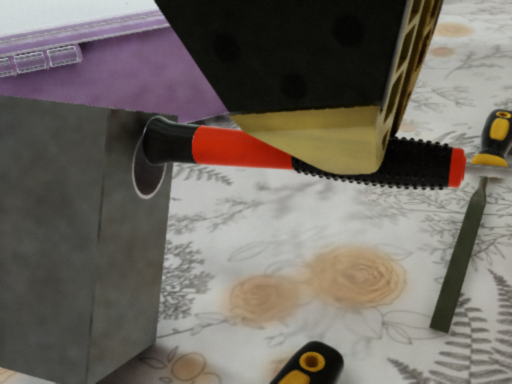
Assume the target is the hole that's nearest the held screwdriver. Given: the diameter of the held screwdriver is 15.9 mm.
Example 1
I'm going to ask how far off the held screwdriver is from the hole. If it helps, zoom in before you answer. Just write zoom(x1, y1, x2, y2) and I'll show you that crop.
zoom(90, 30, 320, 260)
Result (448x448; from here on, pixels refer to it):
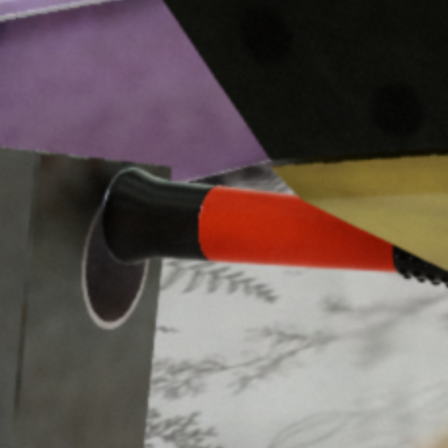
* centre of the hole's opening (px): (118, 259)
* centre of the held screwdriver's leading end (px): (122, 215)
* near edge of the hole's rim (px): (86, 256)
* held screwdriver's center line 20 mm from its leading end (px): (232, 225)
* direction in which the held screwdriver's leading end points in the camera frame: [-0.93, -0.11, 0.35]
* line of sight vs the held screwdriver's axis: 59 deg
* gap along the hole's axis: 2 mm
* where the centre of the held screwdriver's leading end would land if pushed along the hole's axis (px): (111, 214)
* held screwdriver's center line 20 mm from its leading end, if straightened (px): (235, 230)
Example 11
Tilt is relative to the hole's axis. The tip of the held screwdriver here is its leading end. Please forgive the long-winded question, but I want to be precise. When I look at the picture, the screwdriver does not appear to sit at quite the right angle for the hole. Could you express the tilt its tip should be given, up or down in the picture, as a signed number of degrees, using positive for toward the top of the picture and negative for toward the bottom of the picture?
+2°
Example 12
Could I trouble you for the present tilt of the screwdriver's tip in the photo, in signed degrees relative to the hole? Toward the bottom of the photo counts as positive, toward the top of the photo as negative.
+2°
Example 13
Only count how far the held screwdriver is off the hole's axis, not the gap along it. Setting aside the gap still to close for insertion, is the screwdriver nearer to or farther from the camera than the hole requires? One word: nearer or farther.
nearer
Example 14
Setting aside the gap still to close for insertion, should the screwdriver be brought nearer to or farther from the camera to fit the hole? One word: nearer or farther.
farther
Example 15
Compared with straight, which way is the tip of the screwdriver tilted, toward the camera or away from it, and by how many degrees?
Away from the camera, 4°
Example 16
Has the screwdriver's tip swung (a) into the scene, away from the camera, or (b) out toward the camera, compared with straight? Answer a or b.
a
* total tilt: 4 deg
